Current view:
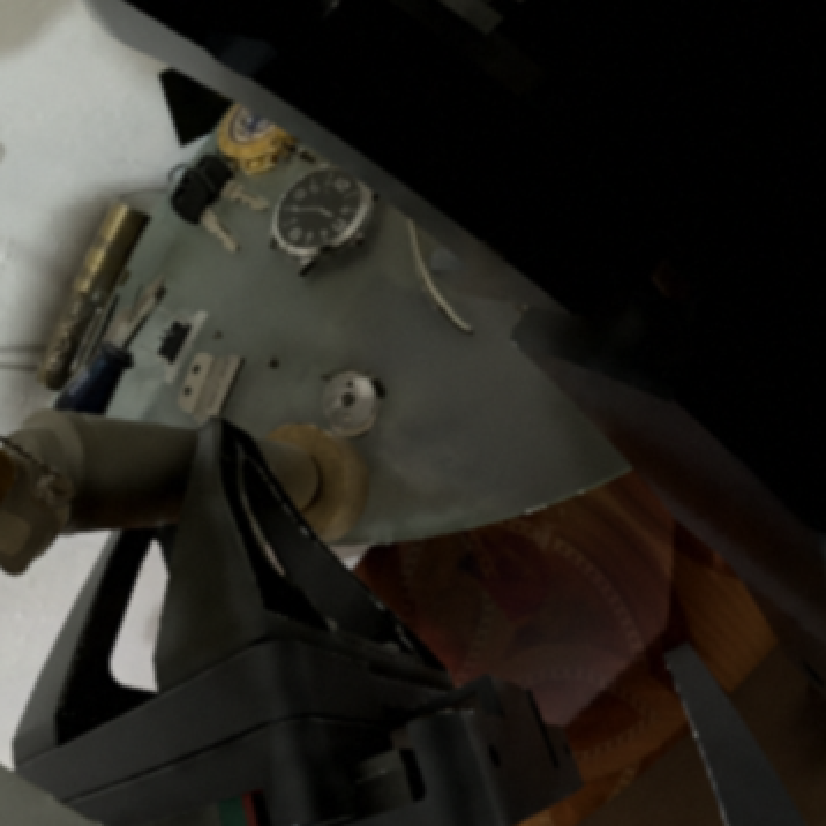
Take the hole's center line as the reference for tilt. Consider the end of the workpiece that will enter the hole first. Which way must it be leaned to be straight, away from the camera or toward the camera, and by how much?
Toward the camera, 7.9°
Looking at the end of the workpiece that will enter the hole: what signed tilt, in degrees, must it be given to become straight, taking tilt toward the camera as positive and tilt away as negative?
7.9°
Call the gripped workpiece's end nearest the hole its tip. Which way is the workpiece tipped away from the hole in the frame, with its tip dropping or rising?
rising
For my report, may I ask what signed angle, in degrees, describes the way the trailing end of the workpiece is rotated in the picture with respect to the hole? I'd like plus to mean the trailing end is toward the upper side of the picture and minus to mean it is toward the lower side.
-3.6°
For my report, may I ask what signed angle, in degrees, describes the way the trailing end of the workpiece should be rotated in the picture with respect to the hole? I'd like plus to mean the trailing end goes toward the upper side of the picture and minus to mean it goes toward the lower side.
+3.6°
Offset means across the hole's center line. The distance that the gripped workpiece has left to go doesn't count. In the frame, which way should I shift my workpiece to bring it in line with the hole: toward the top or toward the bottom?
bottom
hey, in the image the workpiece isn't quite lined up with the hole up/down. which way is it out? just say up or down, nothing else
up
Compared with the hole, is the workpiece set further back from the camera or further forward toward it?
Further forward
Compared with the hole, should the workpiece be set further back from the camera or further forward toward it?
Further back
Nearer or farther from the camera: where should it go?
farther
